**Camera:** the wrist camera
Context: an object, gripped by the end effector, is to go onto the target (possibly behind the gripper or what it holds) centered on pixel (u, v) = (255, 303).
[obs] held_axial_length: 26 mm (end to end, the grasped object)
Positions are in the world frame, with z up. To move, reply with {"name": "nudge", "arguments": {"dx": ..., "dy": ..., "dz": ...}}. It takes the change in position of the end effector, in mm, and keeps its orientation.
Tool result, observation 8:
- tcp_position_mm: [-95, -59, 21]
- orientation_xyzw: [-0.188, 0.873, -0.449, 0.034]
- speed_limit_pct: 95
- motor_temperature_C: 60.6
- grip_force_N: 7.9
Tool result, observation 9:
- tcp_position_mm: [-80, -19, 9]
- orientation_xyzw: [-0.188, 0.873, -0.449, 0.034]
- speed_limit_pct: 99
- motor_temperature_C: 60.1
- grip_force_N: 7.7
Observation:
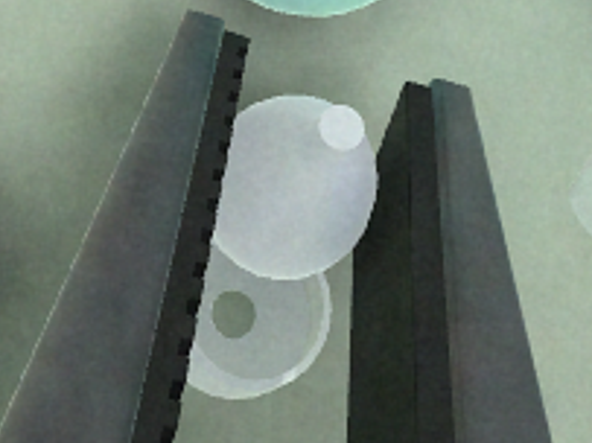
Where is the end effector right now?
[-80, -19, 9]
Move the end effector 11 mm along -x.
{"name": "nudge", "arguments": {"dx": -11, "dy": 0, "dz": 0}}
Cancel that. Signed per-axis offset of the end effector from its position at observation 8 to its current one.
[15, 40, -12]
